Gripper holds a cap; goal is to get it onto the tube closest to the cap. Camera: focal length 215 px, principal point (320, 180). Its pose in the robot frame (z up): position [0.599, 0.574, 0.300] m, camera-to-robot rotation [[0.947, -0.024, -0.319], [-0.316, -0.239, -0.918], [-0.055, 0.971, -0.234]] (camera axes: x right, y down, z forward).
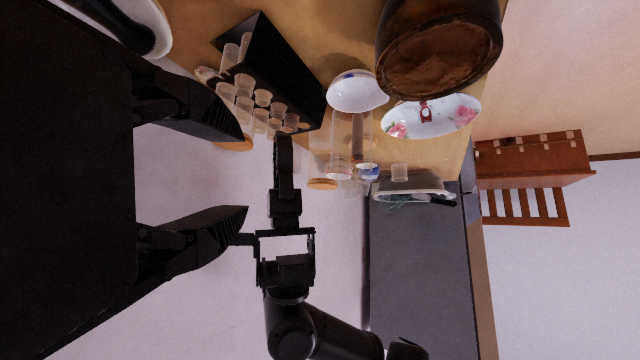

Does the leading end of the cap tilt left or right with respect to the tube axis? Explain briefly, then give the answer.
Leading end at (282, 135)
10 mm back along its center line: (281, 139)
If it were straight, that would be at (282, 139)
The difference has a component of 1.0 px left
At about 0.53 px/mm, that's 1.0 / 0.53 = 1.9 mm
Its back end leans asin(1.9 / 10) = 11° that way, so its leading end points right
Answer: right
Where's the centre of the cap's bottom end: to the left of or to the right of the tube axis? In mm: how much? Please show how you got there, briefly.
Leading end at (282, 135), tube at (290, 129)
Gap along the axis ≈ 13.6 mm
Pushed straight on, it lands at (283, 128)
Its miss has a component of 7.4 px left
Scale that way ≈ 0.52 px/mm
Offset = 7.4 / 0.52 = 14.2 mm
Answer: left, 14.2 mm
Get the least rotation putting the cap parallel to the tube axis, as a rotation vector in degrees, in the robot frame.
[8, 9, 0]
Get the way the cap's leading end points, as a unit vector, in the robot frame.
[0.15, -0.13, -0.98]
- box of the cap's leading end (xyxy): [274, 130, 290, 139]
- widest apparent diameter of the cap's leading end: 16 px
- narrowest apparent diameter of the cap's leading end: 7 px
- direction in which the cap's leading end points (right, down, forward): [0.24, -0.92, 0.30]
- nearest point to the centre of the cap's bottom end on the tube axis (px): (289, 136)
